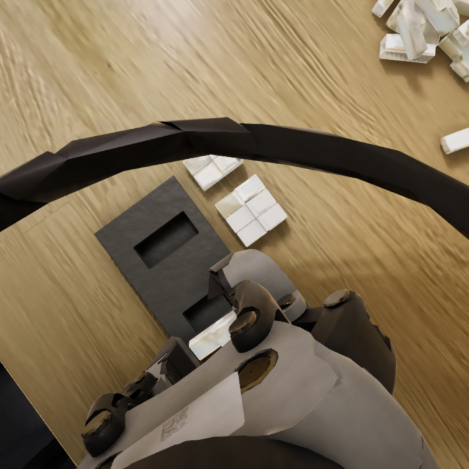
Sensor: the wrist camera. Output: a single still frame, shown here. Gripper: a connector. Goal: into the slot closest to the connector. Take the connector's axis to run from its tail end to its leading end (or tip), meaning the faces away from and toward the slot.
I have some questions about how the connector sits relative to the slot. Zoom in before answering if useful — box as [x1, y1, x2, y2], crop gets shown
[110, 210, 310, 410]
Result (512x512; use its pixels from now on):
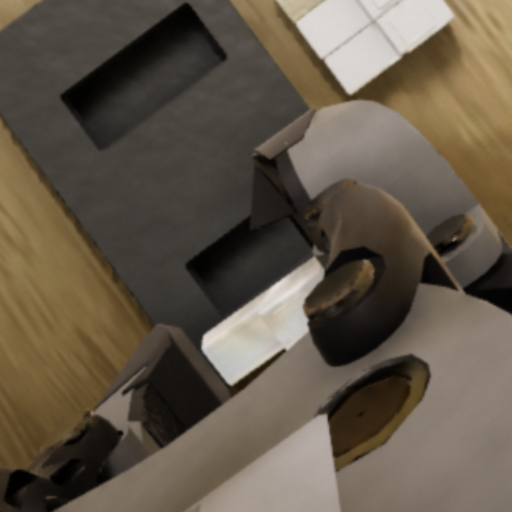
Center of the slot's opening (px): (268, 245)
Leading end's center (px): (273, 313)
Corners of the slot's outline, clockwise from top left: (183, 265), (311, 169), (353, 225), (225, 322)
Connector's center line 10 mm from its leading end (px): (275, 335)
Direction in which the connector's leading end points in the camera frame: [-0.07, -0.14, 0.99]
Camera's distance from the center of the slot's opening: 19.4 cm
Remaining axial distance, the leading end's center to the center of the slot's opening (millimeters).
Hard to tell from nearly end-on: probably 0 to 20 mm. A side view would settle it.
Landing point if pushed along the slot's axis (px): (274, 307)
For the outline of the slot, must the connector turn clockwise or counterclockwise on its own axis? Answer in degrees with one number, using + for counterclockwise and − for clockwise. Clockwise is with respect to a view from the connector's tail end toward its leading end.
1.0
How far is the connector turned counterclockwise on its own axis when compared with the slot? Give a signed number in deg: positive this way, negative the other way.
-1.0
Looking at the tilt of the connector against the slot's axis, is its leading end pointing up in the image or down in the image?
Up
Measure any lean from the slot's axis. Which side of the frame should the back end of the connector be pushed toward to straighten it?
Left
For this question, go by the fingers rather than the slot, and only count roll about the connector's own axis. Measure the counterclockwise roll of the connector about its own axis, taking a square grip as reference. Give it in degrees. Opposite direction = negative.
-0.7
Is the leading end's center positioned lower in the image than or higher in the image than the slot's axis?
Lower
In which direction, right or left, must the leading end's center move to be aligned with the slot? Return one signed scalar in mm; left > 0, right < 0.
1.1
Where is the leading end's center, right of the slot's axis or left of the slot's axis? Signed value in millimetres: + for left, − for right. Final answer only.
-1.1
